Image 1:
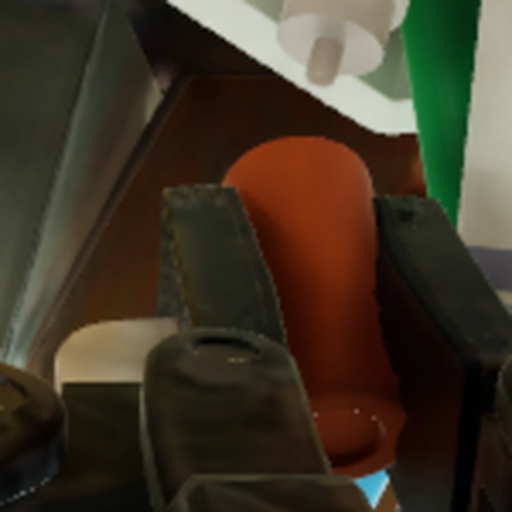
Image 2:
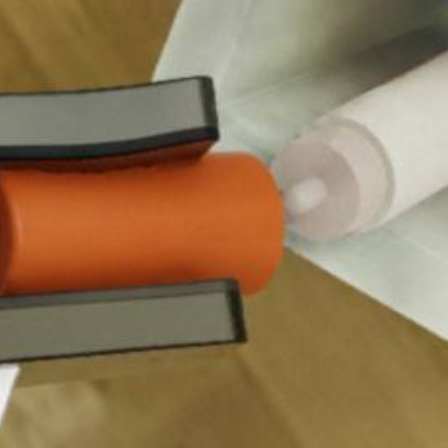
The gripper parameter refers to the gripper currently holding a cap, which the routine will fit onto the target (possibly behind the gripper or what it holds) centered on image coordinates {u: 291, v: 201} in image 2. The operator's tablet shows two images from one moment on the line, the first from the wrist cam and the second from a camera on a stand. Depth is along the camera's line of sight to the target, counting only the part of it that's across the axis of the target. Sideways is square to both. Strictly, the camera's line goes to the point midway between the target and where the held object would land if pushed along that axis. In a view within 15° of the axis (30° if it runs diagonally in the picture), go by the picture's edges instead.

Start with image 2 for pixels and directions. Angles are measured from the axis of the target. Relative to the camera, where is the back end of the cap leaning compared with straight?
Away from the camera
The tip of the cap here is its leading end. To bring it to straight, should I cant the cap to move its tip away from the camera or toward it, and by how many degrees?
Tip away from the camera, 25.3°
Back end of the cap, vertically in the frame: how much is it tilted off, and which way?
18.2°, up
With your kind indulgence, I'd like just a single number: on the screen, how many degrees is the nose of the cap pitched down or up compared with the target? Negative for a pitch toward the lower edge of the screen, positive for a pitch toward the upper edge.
-18.2°
